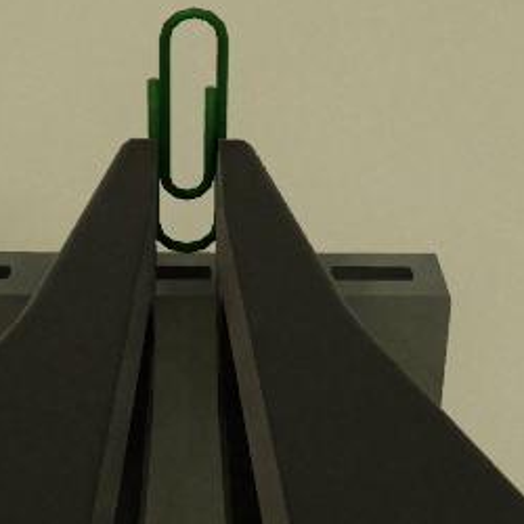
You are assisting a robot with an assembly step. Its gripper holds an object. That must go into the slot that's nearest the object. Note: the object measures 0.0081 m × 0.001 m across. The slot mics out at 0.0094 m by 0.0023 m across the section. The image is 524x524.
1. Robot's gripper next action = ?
Swing the object's rear end 2 deg away from the camera, pivoting on its leading end. Shift the object 1.7 mm left and 3.9 mm away from the camera. Then slide it straight in.

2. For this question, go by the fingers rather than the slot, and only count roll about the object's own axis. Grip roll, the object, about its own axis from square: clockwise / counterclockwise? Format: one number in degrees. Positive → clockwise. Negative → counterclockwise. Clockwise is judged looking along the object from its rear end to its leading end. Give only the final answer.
-1
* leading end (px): (186, 252)
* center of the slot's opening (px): (171, 272)
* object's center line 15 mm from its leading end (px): (187, 132)
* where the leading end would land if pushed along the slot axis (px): (186, 296)
